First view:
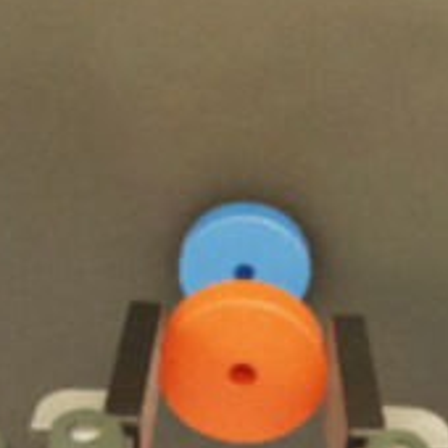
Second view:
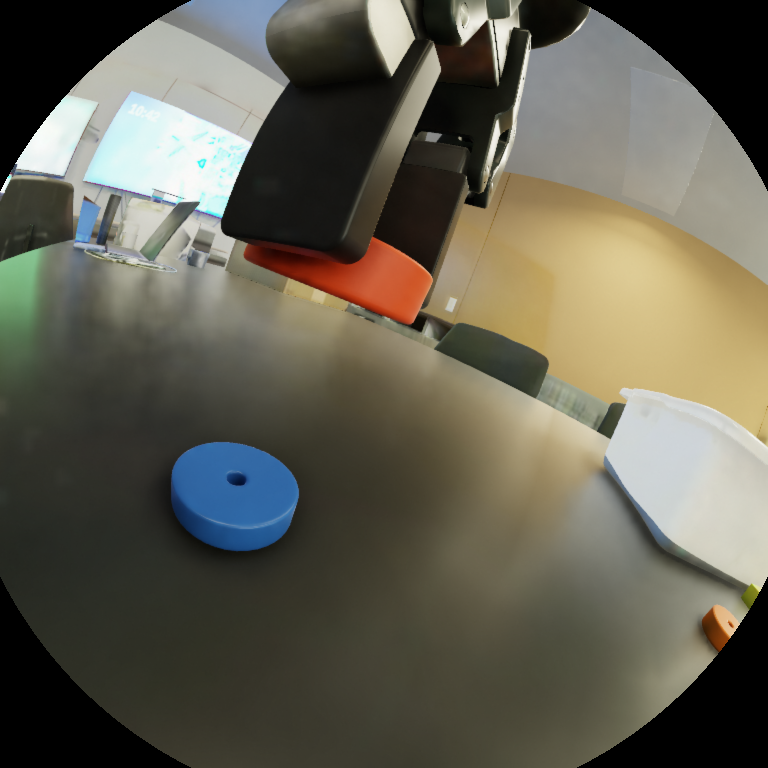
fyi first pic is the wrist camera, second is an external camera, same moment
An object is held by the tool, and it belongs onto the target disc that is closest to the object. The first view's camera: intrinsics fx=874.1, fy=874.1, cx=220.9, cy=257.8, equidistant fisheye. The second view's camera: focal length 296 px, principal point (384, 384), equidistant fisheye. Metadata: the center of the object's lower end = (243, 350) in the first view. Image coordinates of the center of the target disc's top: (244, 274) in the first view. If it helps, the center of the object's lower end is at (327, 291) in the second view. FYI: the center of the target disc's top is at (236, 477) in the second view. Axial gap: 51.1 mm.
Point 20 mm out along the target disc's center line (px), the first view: (243, 313)
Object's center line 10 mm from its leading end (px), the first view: (242, 376)
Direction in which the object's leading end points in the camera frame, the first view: [0.03, -0.44, 0.90]
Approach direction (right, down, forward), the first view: [0.03, -0.47, 0.88]
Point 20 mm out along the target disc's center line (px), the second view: (249, 411)
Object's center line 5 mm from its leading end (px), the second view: (337, 268)
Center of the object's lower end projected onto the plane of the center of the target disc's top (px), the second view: (264, 497)
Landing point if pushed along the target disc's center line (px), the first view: (245, 242)

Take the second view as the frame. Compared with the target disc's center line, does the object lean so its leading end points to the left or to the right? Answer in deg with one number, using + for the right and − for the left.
-1

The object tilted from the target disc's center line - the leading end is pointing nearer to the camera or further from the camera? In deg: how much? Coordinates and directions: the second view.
Further, 1°

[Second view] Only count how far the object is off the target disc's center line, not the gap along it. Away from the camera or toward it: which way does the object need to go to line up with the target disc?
away

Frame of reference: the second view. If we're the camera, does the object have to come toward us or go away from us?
away from us
